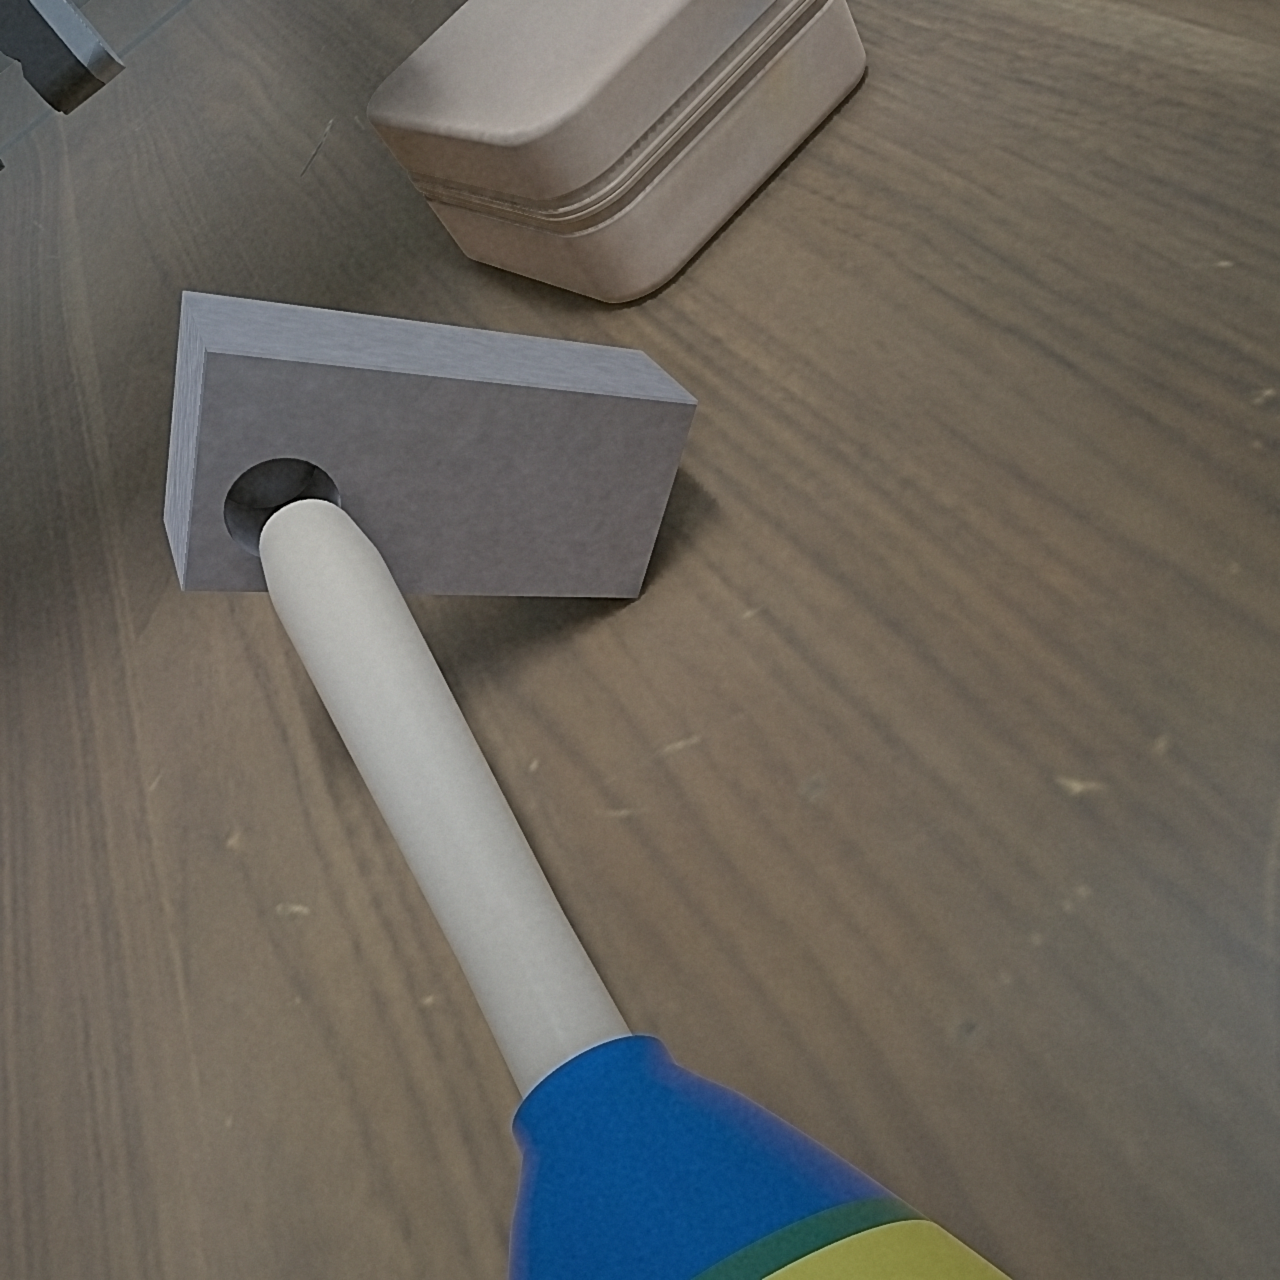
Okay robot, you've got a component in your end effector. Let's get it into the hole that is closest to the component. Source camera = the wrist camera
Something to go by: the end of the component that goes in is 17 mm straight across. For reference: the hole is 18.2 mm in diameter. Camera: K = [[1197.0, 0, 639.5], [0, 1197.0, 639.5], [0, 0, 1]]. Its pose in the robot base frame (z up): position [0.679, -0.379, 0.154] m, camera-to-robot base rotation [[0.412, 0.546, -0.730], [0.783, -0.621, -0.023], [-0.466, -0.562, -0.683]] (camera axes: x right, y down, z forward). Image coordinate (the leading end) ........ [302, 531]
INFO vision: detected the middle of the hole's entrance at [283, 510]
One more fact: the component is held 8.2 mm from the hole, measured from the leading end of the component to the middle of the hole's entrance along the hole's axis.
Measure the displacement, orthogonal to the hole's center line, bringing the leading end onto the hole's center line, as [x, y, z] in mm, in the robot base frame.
[0.0, -1.4, 0.5]
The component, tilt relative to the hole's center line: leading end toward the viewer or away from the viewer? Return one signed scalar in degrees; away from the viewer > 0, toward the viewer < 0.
-5
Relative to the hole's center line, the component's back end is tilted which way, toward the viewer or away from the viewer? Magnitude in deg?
5° away
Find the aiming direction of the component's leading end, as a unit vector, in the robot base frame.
[-0.99, 0.00, 0.10]
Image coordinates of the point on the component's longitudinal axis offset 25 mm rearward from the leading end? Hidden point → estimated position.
[351, 627]
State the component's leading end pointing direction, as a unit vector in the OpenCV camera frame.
[-0.46, -0.60, 0.66]
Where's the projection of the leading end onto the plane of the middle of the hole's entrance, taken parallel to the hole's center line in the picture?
[292, 506]
